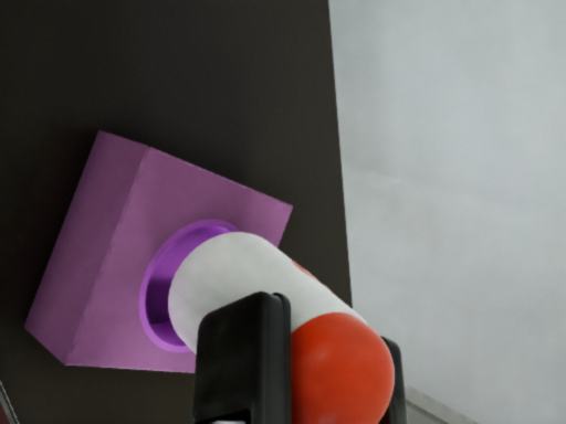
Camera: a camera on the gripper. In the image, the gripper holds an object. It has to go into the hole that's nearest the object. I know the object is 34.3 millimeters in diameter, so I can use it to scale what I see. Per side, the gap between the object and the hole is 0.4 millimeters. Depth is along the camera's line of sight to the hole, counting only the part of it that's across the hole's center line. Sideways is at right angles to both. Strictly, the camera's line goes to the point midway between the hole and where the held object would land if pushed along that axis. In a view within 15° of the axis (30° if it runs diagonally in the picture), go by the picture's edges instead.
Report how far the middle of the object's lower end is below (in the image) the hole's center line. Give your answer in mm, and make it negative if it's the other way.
-2.5
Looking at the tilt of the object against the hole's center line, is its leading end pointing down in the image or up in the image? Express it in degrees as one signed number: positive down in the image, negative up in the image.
-8
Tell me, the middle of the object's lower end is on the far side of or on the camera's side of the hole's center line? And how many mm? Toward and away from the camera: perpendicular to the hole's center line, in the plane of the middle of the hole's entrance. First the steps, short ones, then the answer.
Leading end at (226, 290), hole at (200, 286)
Gap along the axis ≈ 9.0 mm
Pushed straight in, it lands at (205, 279)
Its miss has a component of 1.3 px away from the camera
Scale that way ≈ 2.59 px/mm
Offset = 1.3 / 2.59 = 0.5 mm
Final answer: far side, 0.5 mm
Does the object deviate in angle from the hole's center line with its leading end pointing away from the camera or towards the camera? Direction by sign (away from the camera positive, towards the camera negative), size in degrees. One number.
11
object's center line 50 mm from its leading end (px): (333, 386)
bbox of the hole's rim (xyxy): [145, 225, 247, 346]
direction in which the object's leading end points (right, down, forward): [-0.51, -0.28, 0.81]
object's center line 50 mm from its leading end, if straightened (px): (374, 369)
